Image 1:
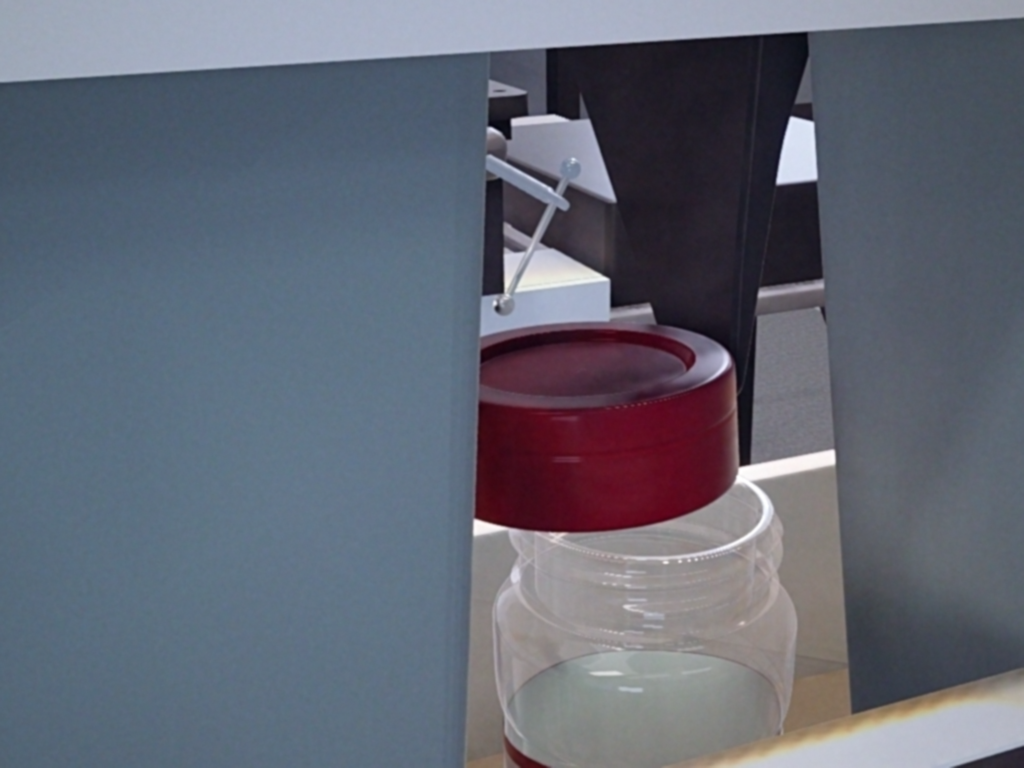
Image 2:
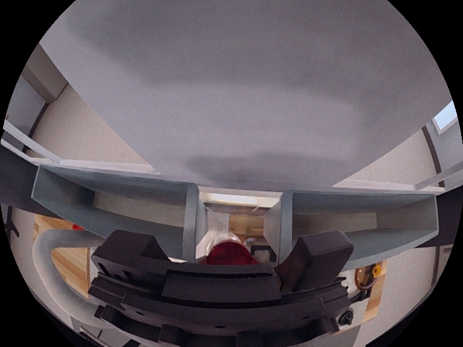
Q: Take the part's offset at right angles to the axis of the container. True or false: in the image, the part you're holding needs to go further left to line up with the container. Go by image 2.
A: True
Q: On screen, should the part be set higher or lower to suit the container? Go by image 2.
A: higher
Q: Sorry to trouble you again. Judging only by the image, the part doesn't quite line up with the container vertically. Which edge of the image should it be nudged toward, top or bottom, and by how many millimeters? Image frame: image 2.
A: Top, 6.4 mm
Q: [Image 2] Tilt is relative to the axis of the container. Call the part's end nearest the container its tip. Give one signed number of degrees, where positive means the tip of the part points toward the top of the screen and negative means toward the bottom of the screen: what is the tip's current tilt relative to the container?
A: 3
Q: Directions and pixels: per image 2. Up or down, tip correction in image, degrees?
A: Down 3°
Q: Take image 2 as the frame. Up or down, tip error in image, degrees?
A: Up 3°
